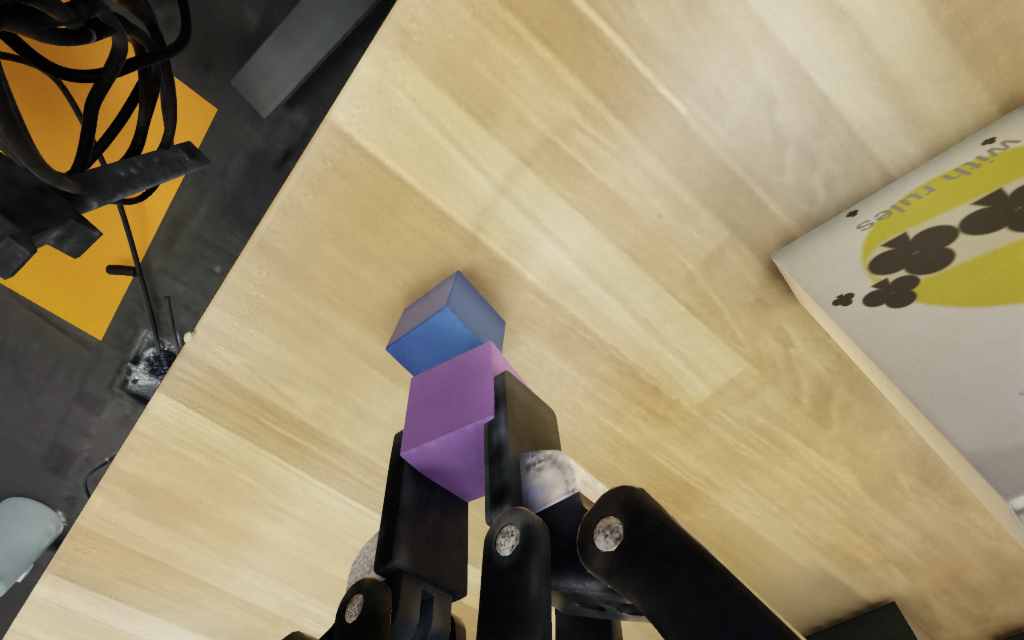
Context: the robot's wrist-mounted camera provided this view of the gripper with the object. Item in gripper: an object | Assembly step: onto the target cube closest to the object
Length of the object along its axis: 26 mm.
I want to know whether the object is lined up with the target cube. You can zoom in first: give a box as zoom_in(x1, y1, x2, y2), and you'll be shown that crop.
zoom_in(280, 200, 620, 540)
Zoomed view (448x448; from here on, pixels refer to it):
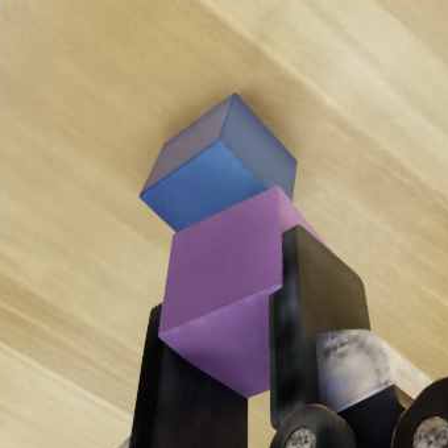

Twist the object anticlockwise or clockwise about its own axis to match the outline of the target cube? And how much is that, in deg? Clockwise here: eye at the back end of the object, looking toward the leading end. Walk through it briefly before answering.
Across its leading end, its midline runs from [207, 269] to [310, 223]
Matched to the target cube, that would run from [212, 273] to [305, 218]
So it's rolled about 8° clockwise
Answer: anticlockwise, 8°

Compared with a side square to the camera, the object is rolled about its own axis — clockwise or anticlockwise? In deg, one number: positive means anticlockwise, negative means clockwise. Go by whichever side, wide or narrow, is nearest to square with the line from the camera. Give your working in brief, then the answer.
Across its leading end, its midline runs from [207, 269] to [310, 223]
Square to the camera, that would run from [196, 246] to [318, 246]
So it's rolled about 33° anticlockwise
Answer: 33

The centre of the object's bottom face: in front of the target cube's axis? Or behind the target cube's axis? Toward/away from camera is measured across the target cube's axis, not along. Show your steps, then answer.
Leading end at [257, 246], target cube at [214, 207]
Gap along the axis ≈ 15.6 mm
Pushed straight on, it lands at [265, 204]
Its miss has a component of 13.6 px toward the viewer
Scale that way ≈ 3.56 px/mm
Offset = 13.6 / 3.56 = 3.8 mm
Answer: in front

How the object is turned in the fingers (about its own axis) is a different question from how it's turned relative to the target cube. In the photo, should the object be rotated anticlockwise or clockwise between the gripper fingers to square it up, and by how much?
It should be rotated 8° anticlockwise between the fingers.

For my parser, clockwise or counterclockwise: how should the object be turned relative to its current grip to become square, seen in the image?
counterclockwise

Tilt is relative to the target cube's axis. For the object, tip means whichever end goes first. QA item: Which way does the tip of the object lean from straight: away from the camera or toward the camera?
The tip leans 7° toward the camera.

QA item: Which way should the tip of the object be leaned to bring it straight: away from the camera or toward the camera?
The tip should be leaned 7° away from the camera.

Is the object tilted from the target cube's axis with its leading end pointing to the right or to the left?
left
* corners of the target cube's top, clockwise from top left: [136, 197], [219, 138], [293, 217], [210, 268]
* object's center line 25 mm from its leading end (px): [256, 347]
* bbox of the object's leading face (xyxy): [171, 183, 339, 301]
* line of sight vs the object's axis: 46°
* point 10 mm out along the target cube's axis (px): [207, 233]
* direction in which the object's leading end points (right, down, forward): [-0.05, -0.63, 0.78]
